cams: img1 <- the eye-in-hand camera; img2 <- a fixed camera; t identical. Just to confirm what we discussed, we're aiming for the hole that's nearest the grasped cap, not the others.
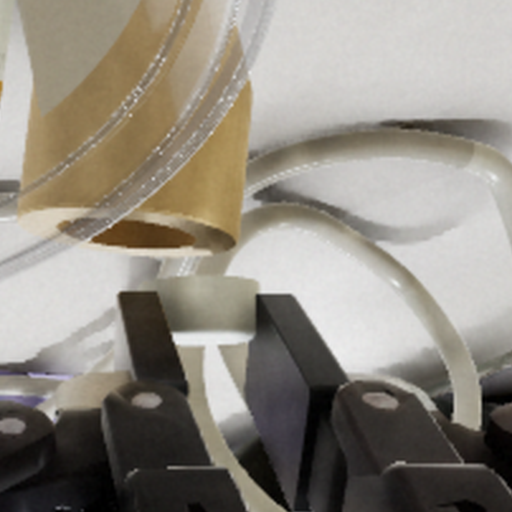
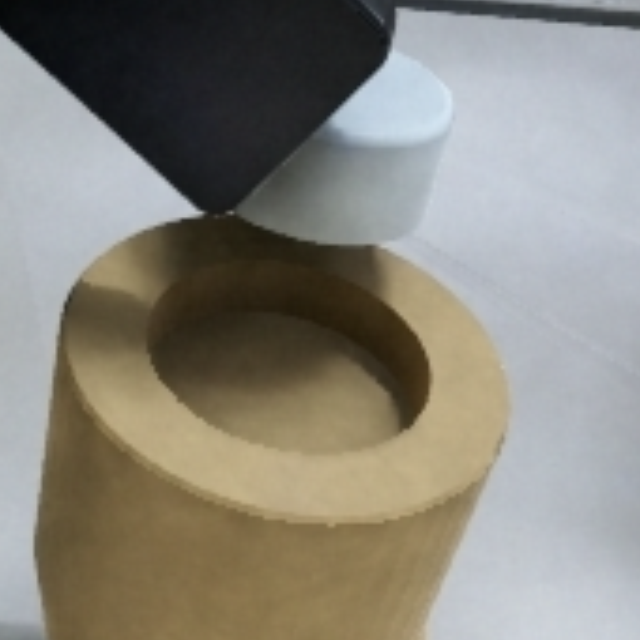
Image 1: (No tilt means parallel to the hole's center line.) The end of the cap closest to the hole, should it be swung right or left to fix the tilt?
It should be swung right.
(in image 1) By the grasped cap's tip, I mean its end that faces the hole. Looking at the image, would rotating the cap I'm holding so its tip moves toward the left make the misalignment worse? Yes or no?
Yes
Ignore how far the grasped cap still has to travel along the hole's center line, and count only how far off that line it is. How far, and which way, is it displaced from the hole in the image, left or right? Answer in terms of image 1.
14.2 mm right
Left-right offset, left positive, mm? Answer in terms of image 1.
-14.2 mm
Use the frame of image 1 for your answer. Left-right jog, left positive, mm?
14.2 mm
